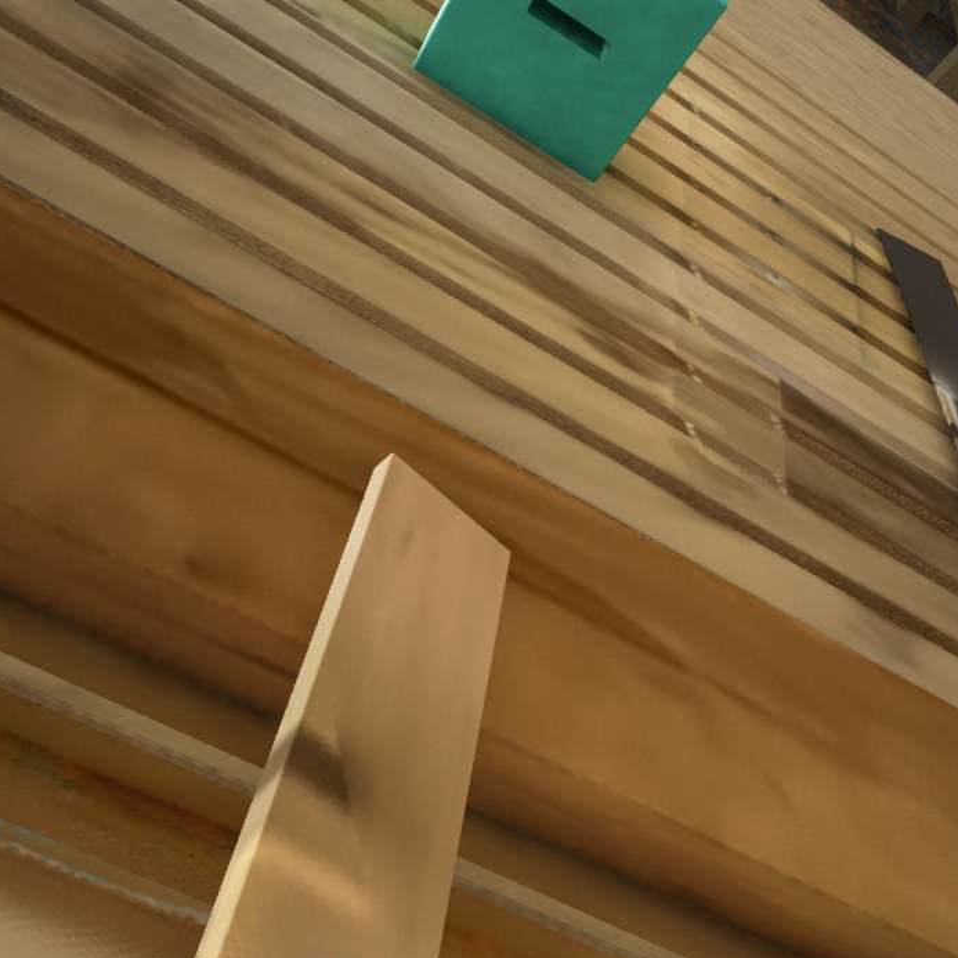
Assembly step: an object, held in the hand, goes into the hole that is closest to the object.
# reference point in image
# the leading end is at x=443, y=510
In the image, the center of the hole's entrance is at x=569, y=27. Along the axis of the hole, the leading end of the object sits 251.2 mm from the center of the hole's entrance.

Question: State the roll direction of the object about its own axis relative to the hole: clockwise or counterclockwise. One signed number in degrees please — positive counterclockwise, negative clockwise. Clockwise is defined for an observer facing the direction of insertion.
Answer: -11
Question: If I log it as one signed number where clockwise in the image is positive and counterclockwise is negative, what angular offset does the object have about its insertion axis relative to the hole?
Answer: 11°
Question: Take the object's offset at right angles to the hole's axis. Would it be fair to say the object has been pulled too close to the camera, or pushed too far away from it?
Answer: pulled
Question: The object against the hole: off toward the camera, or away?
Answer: toward the camera
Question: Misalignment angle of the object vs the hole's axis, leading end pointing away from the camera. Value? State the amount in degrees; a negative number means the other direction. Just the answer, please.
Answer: 9
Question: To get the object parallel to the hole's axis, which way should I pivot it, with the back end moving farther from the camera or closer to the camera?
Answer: farther
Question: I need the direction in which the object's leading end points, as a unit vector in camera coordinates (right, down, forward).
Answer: [0.15, -0.62, 0.77]
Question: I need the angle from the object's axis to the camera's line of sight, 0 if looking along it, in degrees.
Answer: 39°
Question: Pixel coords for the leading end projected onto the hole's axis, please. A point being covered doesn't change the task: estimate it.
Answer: x=423, y=571
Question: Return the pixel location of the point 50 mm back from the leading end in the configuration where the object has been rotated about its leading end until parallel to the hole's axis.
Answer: x=383, y=739
